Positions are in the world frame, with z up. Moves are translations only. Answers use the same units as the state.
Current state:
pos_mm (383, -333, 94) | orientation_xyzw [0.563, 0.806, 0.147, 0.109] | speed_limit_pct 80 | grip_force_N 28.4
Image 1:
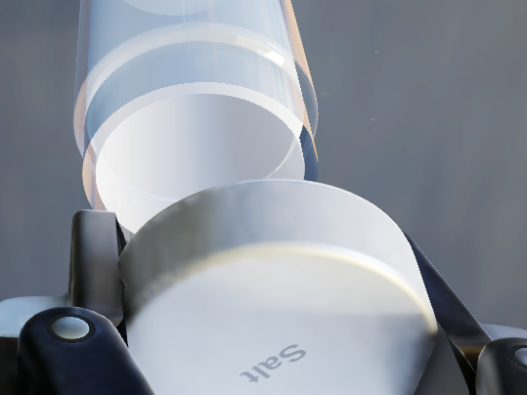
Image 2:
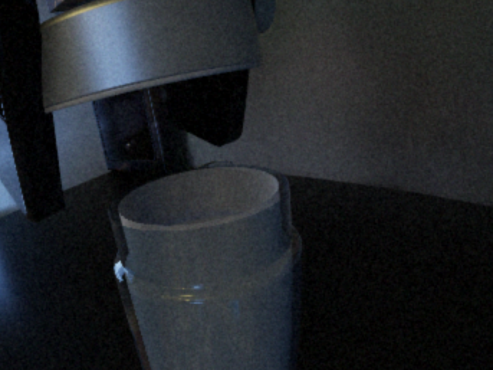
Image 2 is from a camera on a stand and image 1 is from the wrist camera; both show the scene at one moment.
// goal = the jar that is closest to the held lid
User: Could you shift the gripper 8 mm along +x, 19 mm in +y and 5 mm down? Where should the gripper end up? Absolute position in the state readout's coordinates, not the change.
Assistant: (391, -314, 89)
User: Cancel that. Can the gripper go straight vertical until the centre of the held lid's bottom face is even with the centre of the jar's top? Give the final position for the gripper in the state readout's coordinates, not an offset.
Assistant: (383, -333, 59)
